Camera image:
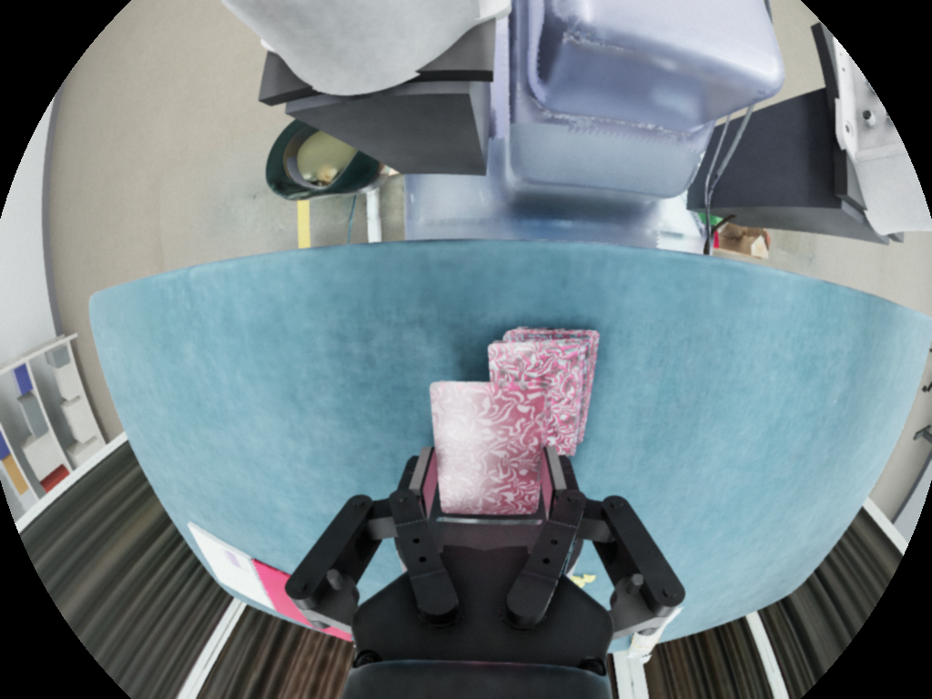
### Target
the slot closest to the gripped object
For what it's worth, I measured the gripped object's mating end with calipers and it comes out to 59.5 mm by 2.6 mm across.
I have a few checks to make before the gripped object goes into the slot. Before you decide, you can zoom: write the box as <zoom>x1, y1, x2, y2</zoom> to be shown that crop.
<zoom>370, 350, 600, 580</zoom>
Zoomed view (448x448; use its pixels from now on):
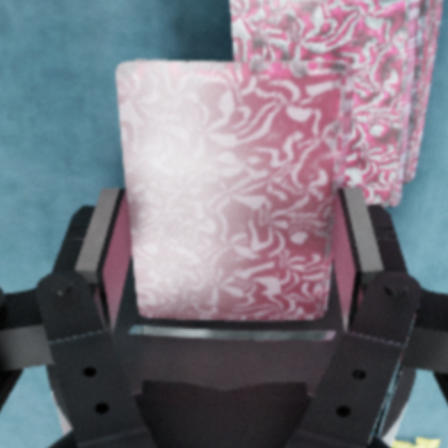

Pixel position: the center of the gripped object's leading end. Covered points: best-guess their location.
[233, 320]

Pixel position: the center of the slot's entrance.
[232, 334]

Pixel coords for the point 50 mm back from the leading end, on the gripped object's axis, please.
[236, 194]

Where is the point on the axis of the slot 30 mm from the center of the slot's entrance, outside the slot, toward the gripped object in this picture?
[234, 268]

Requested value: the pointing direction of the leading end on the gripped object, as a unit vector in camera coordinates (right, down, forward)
[0.02, 0.95, 0.31]

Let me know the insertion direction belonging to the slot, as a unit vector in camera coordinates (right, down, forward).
[0.02, 0.94, 0.34]

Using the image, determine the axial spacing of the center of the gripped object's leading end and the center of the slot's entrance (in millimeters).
3.3 mm

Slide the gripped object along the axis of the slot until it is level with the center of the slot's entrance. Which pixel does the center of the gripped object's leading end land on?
[232, 326]

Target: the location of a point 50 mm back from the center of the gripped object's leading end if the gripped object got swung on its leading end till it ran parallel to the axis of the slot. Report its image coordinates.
[236, 197]

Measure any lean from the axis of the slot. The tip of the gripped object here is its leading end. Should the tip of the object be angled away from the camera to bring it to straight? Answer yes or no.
yes

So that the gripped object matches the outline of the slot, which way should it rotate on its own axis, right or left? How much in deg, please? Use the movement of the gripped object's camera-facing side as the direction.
left, 0.8°

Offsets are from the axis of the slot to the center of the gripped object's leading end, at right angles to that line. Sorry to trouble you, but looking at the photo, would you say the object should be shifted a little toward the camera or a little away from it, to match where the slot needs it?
toward

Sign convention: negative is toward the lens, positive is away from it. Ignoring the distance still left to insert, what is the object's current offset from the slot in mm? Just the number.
3.5
